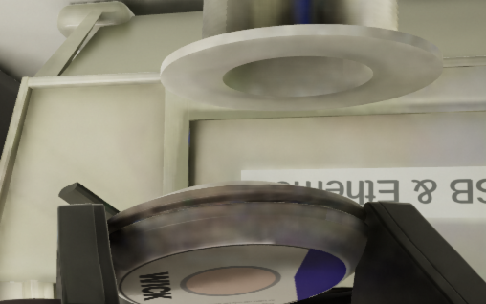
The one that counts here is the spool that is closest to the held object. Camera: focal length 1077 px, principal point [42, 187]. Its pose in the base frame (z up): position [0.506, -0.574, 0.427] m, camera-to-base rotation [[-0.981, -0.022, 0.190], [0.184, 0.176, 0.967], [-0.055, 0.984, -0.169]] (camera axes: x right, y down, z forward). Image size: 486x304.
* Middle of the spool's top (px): [295, 78]
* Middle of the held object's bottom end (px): [226, 213]
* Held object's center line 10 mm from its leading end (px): [231, 273]
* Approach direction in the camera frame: [0.05, -0.98, 0.17]
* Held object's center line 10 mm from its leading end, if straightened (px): [224, 275]
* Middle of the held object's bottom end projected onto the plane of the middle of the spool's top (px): [229, 82]
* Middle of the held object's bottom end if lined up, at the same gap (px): [293, 212]
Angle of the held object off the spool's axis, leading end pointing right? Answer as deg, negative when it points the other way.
-7
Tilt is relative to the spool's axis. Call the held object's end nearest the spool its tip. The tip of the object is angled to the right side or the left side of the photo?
It is angled to the left side.
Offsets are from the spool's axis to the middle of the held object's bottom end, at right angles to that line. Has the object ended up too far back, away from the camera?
Yes
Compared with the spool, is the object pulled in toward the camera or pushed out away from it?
Pushed out
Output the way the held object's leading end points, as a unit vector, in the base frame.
[0.12, 0.21, -0.97]
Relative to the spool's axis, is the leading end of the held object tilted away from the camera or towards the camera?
Away
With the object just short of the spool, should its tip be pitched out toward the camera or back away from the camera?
Out toward the camera
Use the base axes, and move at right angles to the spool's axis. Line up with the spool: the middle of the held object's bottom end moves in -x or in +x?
-x
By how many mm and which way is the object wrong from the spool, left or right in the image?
10.4 mm left
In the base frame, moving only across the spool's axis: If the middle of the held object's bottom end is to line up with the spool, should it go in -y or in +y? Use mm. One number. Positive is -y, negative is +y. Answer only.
2.4
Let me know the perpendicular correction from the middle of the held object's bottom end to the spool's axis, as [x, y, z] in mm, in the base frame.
[-10.4, -2.4, 0.0]
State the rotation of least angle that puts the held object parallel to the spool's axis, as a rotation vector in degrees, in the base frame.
[-12, 7, 0]
